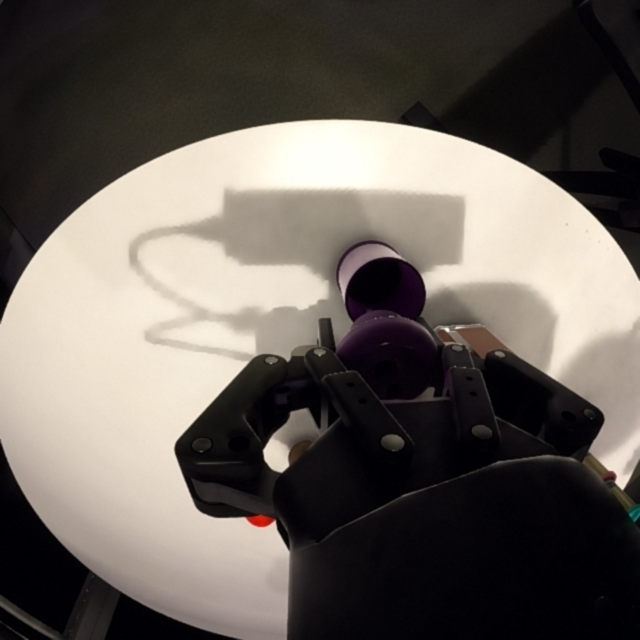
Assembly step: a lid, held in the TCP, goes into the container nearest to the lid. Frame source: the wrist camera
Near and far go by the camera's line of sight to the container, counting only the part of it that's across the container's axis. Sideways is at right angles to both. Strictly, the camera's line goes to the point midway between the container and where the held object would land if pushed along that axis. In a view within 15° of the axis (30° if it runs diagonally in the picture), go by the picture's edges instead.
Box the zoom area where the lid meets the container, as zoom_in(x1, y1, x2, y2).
zoom_in(280, 230, 460, 410)
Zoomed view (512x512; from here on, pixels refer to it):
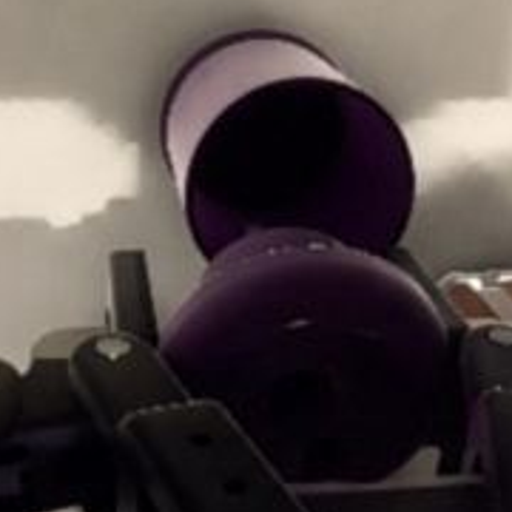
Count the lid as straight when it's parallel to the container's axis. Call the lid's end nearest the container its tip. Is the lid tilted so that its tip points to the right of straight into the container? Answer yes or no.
yes
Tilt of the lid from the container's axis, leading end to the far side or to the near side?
near side
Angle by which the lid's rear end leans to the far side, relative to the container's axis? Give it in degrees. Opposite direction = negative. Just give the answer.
11
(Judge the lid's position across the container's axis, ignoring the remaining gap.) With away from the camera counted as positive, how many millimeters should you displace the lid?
-8.7 mm
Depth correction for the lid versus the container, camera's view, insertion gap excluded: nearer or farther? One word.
nearer
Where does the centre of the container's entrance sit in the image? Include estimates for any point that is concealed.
[302, 194]
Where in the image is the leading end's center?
[279, 300]
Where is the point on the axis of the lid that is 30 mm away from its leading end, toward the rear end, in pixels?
[312, 425]
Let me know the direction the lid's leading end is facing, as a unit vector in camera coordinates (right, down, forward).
[-0.02, -0.55, 0.83]
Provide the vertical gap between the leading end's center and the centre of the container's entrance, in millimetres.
16.1 mm
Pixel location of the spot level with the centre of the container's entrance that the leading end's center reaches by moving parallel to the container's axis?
[264, 265]
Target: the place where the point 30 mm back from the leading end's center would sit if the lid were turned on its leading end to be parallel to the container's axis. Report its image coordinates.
[316, 387]
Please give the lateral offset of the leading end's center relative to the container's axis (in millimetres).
15.0 mm
